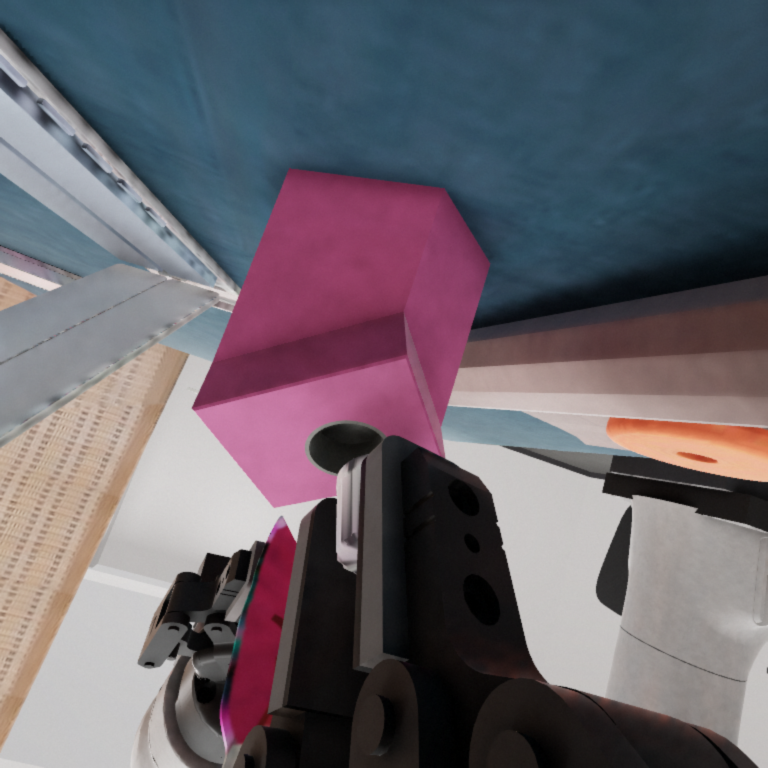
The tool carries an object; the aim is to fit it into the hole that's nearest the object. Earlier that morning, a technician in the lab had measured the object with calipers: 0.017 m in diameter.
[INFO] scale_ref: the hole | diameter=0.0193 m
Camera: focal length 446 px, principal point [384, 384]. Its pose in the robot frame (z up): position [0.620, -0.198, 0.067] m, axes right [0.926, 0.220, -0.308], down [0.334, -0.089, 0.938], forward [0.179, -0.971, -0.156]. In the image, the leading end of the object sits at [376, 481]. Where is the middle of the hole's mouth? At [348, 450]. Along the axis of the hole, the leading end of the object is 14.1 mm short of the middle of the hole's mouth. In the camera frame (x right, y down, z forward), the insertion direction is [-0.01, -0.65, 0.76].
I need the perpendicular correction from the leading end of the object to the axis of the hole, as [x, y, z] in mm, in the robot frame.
[-4.3, -5.9, 6.1]

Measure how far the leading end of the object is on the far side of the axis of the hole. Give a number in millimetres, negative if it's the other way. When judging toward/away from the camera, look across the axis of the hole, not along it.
-6.7

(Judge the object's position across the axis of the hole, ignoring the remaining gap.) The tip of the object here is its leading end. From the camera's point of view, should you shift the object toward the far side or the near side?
The far side

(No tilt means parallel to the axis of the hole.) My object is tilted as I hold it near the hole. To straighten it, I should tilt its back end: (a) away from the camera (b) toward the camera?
a

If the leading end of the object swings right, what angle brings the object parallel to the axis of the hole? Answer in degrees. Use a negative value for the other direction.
1

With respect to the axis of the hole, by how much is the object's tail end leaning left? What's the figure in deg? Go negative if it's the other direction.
-1

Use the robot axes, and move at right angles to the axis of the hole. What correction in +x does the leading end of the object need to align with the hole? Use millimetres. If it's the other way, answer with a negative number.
-4.3
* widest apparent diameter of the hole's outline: 78 px
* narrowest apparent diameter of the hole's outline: 51 px
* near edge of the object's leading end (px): [378, 453]
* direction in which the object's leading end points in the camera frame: [-0.03, -0.59, 0.81]
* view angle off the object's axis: 49°
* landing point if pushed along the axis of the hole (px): [376, 433]
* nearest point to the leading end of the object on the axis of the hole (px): [345, 499]
